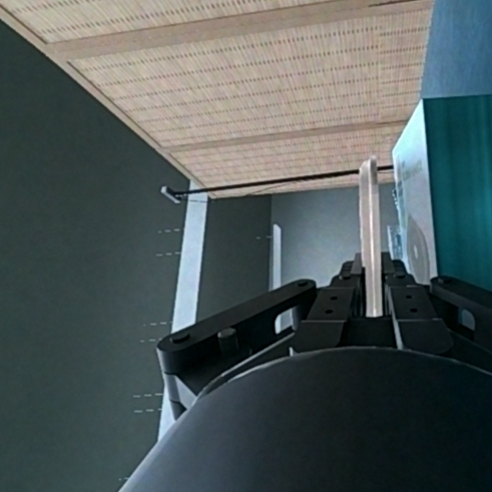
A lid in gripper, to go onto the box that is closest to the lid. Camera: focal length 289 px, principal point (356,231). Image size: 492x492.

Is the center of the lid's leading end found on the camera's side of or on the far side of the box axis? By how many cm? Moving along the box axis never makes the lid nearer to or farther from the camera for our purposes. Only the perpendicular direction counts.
Can't tell exactly from this view: somewhere between 3.00 cm to the camera's side and 0.60 cm to the camera's side. A closer look or another angle would help.

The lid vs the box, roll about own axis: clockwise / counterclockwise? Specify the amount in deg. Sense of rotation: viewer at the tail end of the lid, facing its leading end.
9 degrees clockwise

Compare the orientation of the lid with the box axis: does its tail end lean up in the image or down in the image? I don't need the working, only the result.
up

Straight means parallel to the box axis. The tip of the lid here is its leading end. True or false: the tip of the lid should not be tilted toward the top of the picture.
False

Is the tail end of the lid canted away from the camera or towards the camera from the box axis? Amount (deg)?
1 degree away

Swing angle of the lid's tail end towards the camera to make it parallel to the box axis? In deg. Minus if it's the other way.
1

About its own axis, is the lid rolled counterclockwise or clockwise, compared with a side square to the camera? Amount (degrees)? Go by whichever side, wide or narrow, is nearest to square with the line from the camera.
17 degrees clockwise
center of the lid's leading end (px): (377,239)
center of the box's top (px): (411,235)
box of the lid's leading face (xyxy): [373, 155, 385, 402]
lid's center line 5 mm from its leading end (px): (371,239)
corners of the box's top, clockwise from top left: (421,96), (447,393), (406,297), (392,150)
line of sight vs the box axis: 82 degrees
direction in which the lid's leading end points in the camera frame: [1.00, -0.04, -0.06]
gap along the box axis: 2.91 cm
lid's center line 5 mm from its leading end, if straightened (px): (371,239)
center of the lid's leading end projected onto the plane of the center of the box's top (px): (413,235)
